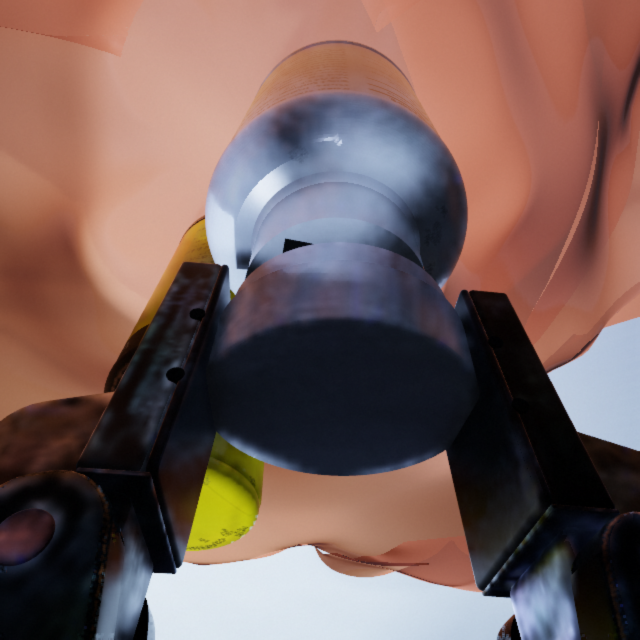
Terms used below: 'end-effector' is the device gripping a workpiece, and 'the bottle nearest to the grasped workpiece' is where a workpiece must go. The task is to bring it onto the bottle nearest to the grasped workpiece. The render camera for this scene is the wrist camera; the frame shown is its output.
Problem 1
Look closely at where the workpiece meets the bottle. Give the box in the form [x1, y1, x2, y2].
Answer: [100, 110, 450, 460]
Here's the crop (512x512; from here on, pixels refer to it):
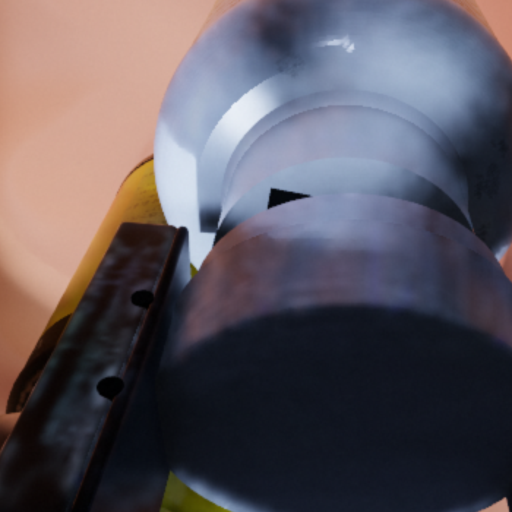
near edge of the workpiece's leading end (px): (348, 193)
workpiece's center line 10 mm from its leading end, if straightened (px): (350, 385)
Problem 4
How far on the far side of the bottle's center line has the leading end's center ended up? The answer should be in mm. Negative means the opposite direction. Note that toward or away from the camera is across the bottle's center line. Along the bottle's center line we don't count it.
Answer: 2.2
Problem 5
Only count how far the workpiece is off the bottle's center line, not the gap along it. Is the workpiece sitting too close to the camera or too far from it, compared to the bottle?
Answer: Too far
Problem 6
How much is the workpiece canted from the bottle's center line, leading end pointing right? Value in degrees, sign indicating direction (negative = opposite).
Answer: 1
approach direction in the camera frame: [0.03, -0.63, 0.78]
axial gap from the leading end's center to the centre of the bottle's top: 5.3 mm
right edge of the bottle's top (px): (480, 279)
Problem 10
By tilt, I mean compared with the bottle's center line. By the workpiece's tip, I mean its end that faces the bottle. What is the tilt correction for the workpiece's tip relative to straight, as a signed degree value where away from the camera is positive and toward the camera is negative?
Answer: +7°
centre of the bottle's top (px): (344, 280)
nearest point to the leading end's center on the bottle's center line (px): (344, 308)
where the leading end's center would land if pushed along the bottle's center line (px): (349, 295)
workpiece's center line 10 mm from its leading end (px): (348, 393)
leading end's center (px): (349, 323)
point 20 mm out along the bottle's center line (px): (344, 404)
